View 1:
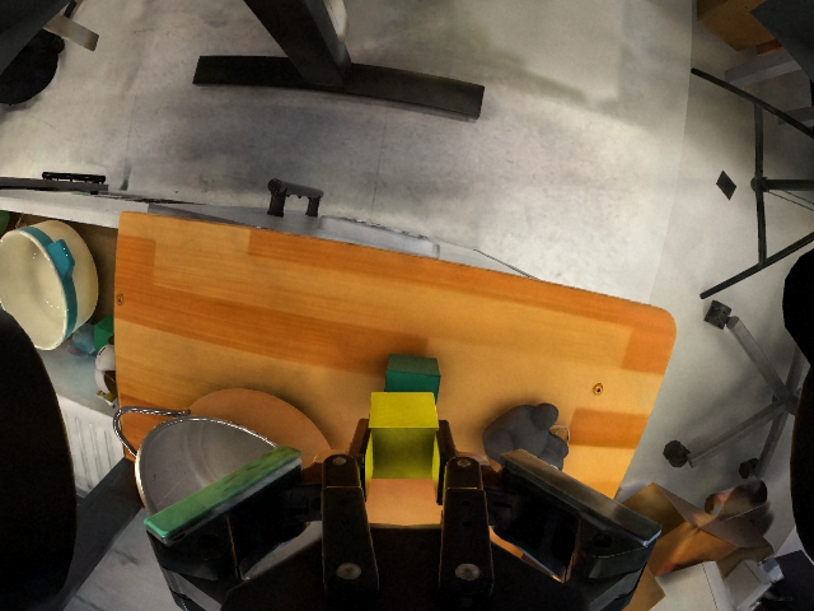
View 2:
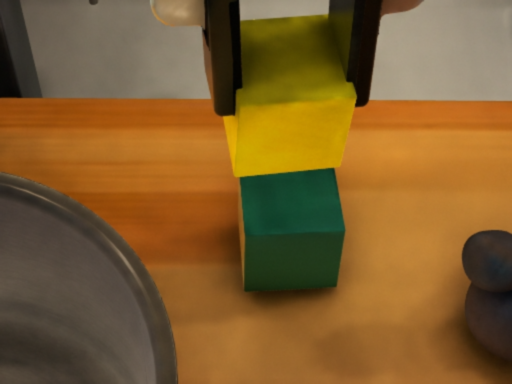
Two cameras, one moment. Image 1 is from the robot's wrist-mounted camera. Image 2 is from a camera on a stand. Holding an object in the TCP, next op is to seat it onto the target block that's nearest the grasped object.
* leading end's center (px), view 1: (402, 417)
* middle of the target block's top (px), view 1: (410, 397)
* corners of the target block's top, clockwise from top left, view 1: (386, 369), (441, 375), (433, 424), (381, 418)
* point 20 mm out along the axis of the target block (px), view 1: (411, 414)
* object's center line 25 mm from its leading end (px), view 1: (402, 449)
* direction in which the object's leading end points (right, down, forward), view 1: [-0.03, -0.31, 0.95]
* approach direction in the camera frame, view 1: [0.00, -0.21, 0.98]
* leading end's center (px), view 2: (278, 131)
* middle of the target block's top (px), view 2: (290, 194)
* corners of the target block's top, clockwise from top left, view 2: (237, 159), (333, 155), (346, 231), (244, 236)
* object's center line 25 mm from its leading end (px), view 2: (286, 69)
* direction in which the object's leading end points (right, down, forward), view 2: [-0.06, 0.57, 0.82]
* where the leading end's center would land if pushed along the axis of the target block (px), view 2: (275, 192)
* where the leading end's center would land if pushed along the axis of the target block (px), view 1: (402, 395)
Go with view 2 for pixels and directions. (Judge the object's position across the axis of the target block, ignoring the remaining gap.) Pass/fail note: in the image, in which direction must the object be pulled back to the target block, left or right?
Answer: Right
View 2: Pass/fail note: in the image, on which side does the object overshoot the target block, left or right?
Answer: Left
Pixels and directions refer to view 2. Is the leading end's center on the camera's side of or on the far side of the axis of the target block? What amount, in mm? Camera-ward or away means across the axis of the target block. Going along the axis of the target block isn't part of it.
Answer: far side, 0.4 mm
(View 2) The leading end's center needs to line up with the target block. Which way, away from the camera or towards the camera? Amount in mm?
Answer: towards, 0.4 mm
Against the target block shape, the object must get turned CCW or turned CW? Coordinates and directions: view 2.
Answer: CW
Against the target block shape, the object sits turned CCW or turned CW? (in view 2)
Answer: CCW
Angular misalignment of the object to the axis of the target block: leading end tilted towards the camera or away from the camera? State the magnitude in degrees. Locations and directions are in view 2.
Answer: away, 6 deg
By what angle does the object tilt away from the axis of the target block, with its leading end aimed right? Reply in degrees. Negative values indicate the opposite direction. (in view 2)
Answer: -3
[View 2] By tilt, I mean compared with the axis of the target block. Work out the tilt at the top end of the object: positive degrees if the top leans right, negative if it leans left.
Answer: +3°
